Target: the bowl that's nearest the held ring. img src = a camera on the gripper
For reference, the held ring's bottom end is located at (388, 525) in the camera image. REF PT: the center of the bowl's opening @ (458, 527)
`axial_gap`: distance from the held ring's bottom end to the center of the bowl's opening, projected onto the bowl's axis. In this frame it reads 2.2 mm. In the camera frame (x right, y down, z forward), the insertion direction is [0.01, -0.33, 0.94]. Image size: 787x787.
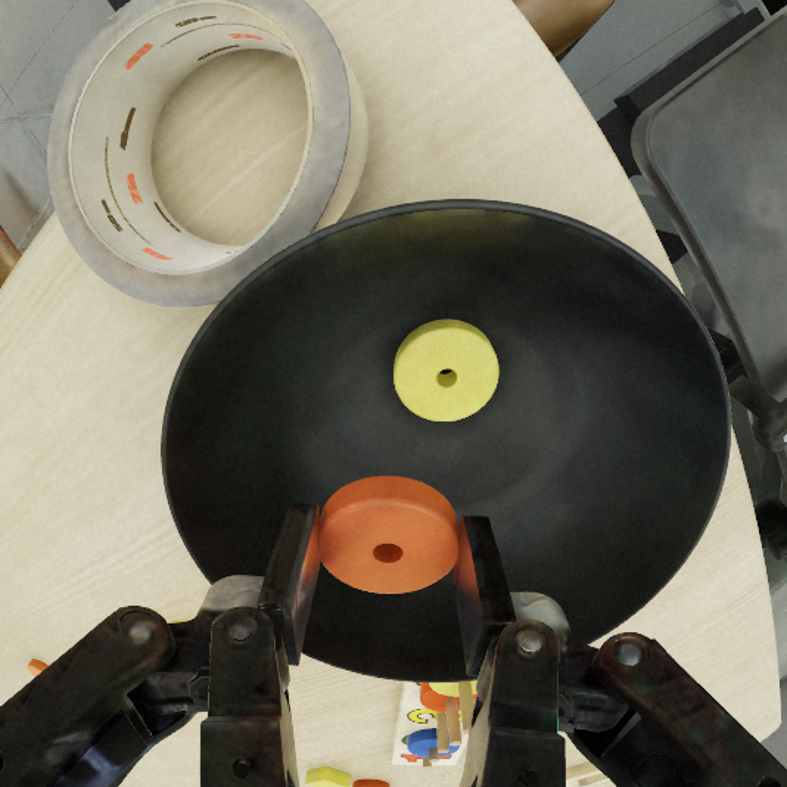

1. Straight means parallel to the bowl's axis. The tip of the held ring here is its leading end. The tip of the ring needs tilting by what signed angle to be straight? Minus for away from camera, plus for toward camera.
-4°
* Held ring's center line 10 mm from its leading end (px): (387, 552)
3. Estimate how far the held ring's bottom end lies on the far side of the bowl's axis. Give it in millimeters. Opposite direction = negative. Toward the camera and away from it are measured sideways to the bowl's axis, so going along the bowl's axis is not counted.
-3.7
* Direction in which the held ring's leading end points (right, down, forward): [-0.01, -0.40, 0.92]
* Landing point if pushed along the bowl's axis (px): (388, 520)
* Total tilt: 4°
